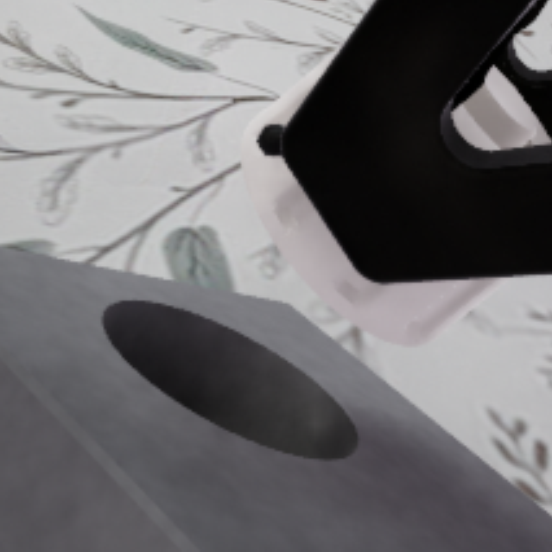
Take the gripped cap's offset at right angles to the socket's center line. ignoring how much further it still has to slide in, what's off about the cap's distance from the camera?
it's too close

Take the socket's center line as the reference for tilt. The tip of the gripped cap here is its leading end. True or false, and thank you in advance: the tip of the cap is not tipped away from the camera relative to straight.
False

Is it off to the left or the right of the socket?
right

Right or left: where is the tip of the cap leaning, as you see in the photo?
left
